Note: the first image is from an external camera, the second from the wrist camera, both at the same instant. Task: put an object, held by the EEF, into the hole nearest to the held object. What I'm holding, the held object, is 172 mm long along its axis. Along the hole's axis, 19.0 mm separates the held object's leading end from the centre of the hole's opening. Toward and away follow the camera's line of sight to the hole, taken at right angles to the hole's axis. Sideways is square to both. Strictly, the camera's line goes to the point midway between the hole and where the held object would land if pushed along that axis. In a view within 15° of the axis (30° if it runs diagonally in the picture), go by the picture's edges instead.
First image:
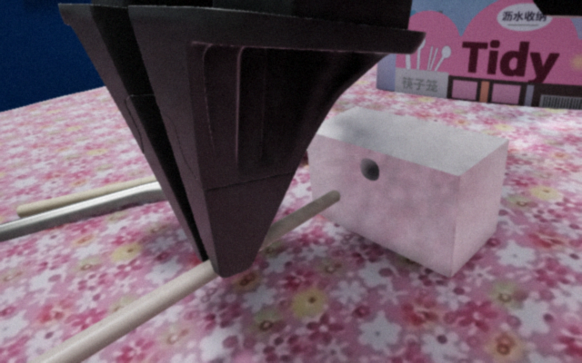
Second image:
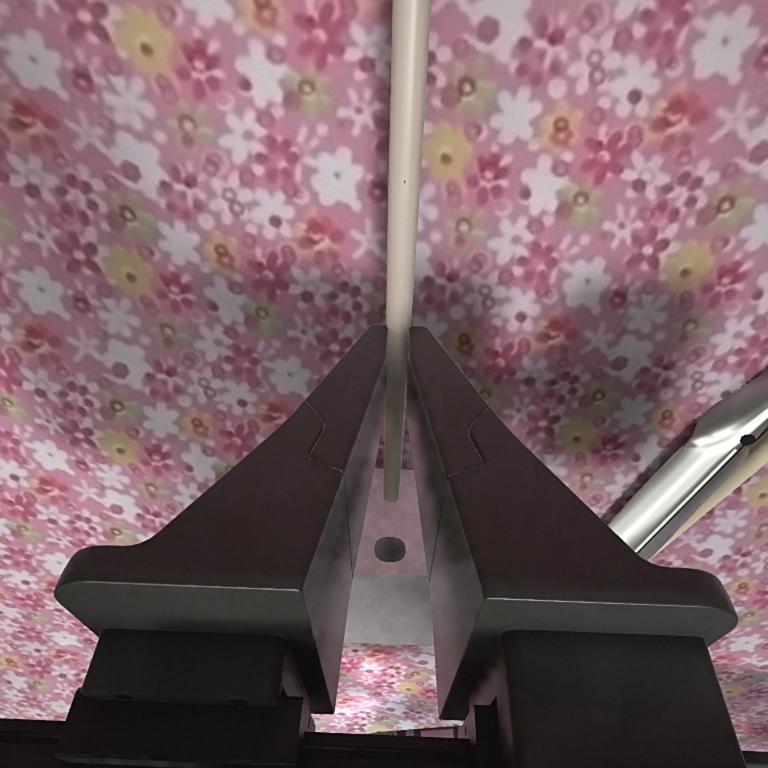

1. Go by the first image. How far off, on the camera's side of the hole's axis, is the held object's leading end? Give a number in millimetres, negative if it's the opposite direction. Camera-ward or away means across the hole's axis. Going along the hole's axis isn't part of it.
-1
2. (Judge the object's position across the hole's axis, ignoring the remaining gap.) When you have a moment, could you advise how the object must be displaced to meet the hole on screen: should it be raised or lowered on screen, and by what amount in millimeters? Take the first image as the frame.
Raised, 2 mm
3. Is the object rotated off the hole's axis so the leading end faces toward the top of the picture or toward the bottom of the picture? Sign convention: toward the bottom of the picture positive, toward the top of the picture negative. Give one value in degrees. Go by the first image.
+0.2
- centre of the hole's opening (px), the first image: (369, 169)
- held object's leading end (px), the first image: (336, 194)
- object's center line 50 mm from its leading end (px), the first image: (221, 263)
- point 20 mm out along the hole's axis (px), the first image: (334, 190)
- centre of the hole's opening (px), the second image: (389, 549)
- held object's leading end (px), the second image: (391, 497)
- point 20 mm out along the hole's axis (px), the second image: (391, 500)
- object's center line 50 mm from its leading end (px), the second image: (397, 339)
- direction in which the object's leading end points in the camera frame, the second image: [-0.02, 0.82, 0.57]
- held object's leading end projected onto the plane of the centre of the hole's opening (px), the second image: (389, 543)
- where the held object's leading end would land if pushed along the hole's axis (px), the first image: (370, 174)
